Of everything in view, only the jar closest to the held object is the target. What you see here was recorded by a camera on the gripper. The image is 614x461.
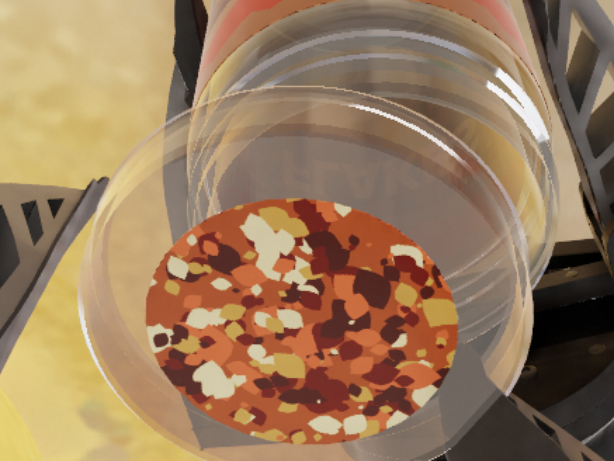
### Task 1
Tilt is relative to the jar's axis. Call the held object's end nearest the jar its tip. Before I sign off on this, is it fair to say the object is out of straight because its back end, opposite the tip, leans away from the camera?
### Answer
No

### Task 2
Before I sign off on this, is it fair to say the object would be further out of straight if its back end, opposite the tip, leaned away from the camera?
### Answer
No

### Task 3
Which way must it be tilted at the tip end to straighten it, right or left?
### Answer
left

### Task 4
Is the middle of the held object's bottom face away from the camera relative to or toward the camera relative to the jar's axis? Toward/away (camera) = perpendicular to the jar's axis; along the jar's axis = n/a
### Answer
toward
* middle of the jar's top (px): (373, 242)
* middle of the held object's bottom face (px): (304, 280)
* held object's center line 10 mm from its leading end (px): (300, 322)
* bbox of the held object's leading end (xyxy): [91, 82, 529, 437]
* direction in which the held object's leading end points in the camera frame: [0.11, -0.52, 0.85]

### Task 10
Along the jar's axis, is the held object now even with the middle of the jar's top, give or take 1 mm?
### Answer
no
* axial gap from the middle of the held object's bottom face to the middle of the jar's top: 1.02 cm
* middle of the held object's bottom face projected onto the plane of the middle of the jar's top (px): (305, 237)
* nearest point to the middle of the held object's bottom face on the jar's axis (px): (376, 285)
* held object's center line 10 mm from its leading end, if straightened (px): (304, 327)
